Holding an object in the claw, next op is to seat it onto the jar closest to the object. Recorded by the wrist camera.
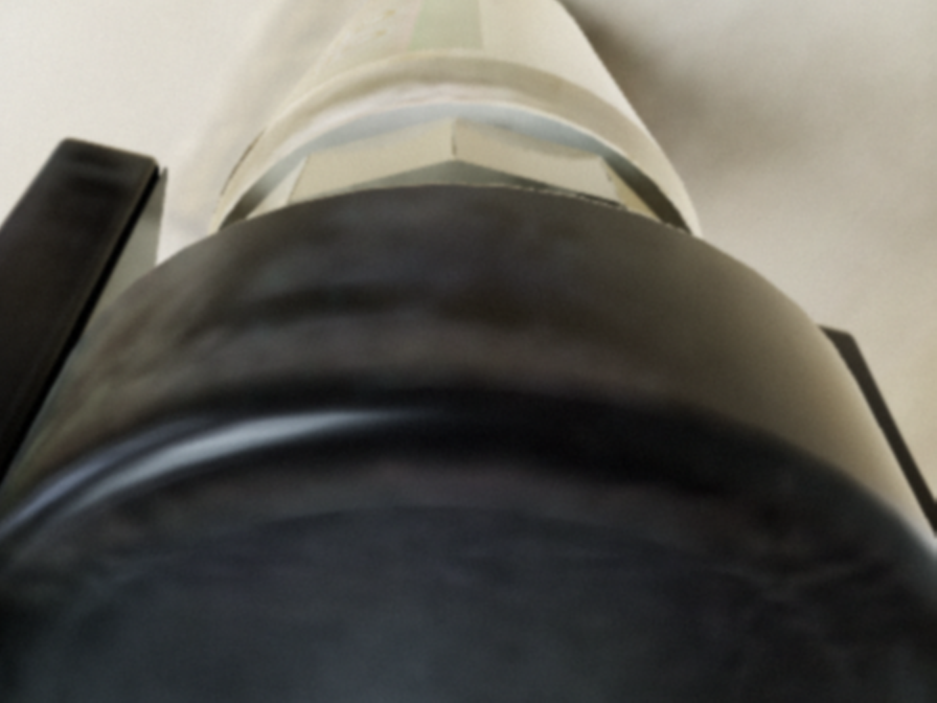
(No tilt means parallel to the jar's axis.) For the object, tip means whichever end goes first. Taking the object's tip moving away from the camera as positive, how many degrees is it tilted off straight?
-11°
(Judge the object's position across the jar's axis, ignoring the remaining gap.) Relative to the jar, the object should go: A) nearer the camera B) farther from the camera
B
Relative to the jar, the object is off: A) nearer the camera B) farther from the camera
A
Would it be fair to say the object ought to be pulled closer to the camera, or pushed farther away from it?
pushed
